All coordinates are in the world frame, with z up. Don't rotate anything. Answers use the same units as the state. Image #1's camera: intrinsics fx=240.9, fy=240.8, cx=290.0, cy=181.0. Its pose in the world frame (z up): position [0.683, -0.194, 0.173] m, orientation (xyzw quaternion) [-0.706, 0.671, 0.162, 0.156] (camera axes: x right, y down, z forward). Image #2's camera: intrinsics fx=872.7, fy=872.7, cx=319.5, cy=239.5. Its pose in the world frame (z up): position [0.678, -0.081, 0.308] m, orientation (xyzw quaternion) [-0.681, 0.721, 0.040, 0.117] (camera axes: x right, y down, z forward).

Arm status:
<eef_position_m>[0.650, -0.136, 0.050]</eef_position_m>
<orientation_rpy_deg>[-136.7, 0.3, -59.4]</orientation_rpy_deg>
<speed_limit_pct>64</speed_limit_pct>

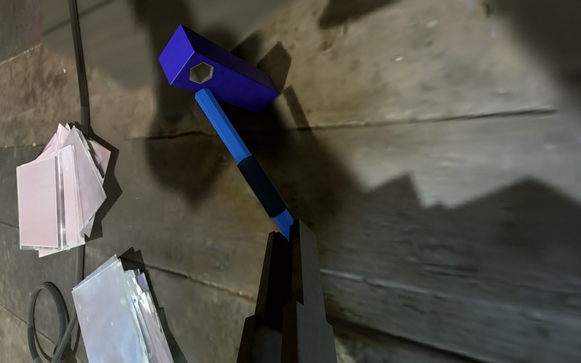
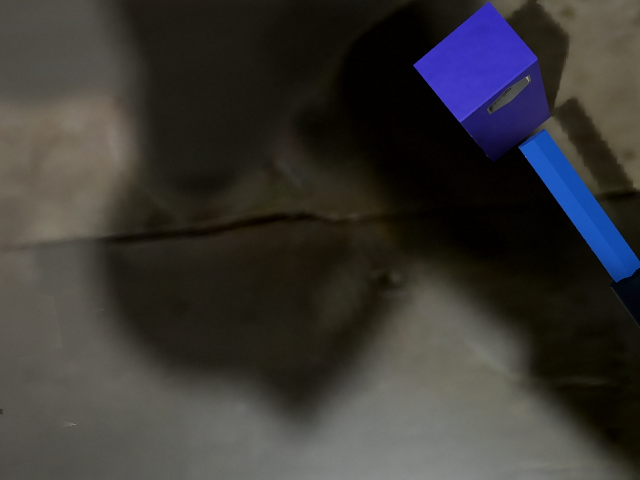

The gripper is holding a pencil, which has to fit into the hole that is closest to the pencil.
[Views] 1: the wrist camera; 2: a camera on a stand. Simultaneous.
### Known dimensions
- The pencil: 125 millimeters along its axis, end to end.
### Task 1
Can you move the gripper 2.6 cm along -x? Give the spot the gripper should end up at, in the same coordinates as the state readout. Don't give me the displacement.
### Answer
[0.624, -0.136, 0.050]
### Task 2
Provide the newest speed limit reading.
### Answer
64%
